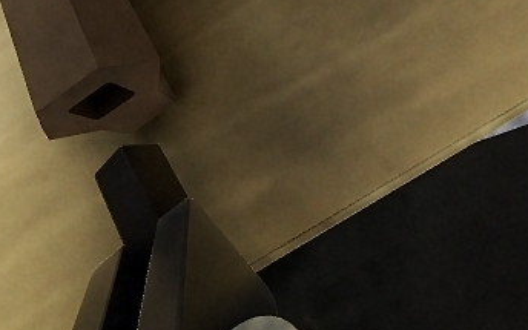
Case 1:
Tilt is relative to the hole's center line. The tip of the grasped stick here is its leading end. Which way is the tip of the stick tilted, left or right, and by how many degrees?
Left, 3 degrees
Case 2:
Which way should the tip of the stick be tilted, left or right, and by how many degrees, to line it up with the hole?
Right, 3 degrees
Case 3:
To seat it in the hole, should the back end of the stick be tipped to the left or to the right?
left
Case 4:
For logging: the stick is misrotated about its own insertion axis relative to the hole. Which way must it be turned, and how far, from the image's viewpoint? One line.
clockwise 17 degrees
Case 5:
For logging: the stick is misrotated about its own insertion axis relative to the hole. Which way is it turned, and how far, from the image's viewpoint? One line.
counterclockwise 17 degrees
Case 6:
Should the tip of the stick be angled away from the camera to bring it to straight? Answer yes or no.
no
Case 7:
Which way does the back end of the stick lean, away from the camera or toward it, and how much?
Toward the camera, 4 degrees.
